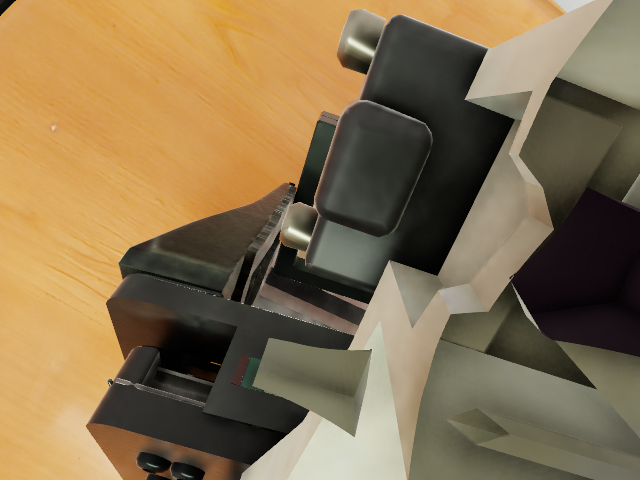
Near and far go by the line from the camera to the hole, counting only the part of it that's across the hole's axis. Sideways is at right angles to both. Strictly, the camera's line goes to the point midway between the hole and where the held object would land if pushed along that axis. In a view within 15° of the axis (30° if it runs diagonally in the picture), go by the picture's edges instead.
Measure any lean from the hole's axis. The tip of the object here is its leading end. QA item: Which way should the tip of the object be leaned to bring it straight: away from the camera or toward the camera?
The tip should be leaned 12.0° toward the camera.
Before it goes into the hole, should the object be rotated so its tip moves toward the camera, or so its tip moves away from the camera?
It should be rotated so its tip moves toward the camera.
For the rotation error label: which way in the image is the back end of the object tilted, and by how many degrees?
Left, 5.1°
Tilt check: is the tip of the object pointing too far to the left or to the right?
right
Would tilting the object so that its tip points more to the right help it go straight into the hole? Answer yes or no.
no
